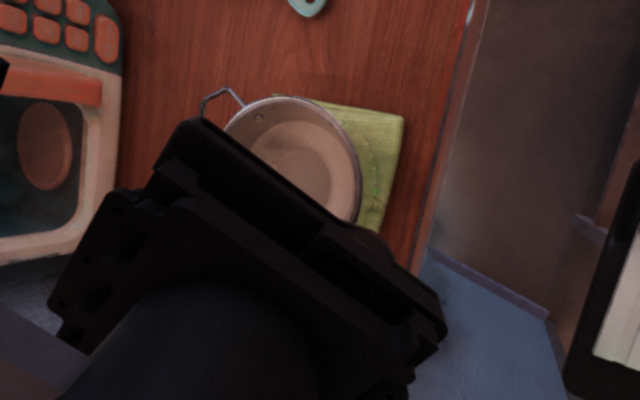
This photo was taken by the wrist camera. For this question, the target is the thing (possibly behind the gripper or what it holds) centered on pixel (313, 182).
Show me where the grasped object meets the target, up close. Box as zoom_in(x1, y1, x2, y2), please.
zoom_in(190, 20, 480, 310)
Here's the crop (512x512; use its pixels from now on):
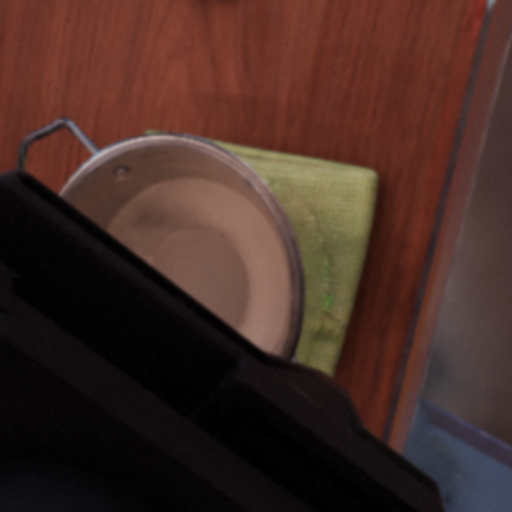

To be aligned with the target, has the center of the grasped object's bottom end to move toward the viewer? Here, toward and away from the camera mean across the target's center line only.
no

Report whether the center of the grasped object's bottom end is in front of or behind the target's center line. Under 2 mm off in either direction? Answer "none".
in front

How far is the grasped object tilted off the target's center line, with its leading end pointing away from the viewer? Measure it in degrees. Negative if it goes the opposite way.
0.7

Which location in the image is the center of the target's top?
(218,286)

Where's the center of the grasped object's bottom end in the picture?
(197,286)

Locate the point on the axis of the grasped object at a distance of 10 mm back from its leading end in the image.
(184,288)

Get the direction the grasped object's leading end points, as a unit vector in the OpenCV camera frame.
[0.42, -0.09, 0.90]

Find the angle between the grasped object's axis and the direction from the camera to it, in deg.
27.5

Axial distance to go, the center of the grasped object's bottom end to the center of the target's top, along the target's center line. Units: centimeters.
3.0 cm

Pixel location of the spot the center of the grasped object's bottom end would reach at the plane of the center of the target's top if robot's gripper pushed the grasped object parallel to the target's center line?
(233,283)
